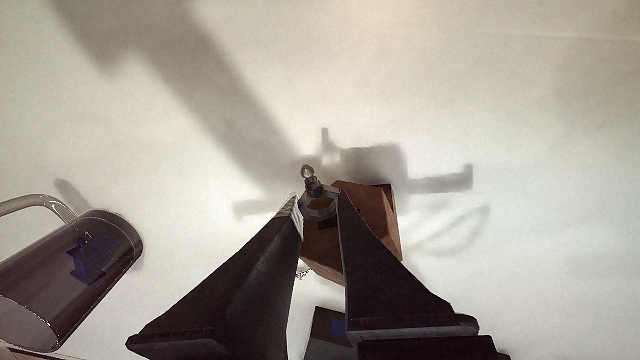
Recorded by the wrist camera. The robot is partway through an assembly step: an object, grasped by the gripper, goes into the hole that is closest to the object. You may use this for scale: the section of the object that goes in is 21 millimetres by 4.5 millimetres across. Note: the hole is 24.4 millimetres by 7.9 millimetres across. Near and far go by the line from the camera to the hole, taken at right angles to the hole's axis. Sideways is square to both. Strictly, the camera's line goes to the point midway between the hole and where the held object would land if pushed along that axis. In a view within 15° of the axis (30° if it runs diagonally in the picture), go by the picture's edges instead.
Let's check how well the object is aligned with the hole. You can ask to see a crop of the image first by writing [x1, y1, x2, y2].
[260, 130, 380, 250]
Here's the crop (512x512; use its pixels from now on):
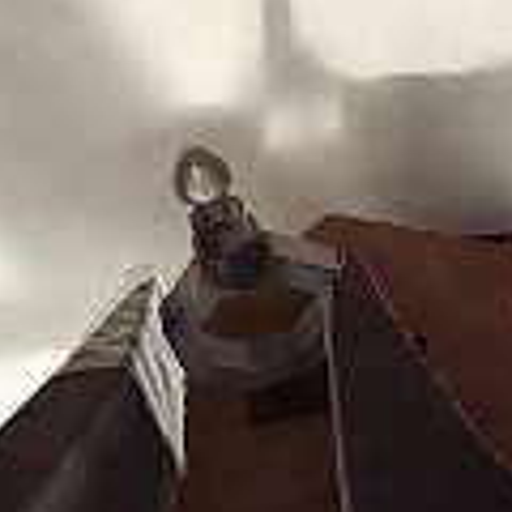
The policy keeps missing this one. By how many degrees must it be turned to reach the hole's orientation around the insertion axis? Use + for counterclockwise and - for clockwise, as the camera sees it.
-14.0°
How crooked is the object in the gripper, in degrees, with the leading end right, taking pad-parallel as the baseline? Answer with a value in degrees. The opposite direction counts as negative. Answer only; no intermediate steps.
0.2
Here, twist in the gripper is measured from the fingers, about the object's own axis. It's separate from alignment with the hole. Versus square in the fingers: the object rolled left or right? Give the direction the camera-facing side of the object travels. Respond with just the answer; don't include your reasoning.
right
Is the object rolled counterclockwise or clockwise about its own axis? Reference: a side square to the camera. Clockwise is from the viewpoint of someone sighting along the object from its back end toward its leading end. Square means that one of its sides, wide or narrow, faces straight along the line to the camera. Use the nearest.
clockwise
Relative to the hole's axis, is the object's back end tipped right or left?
right
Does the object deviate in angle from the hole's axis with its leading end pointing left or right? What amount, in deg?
9.0 deg left
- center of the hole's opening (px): (334, 382)
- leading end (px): (280, 366)
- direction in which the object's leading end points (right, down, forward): [0.26, 0.67, 0.70]
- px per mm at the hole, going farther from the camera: 6.3
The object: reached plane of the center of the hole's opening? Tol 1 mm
no
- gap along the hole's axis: 0.73 cm
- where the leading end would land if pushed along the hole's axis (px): (303, 397)
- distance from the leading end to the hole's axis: 0.44 cm
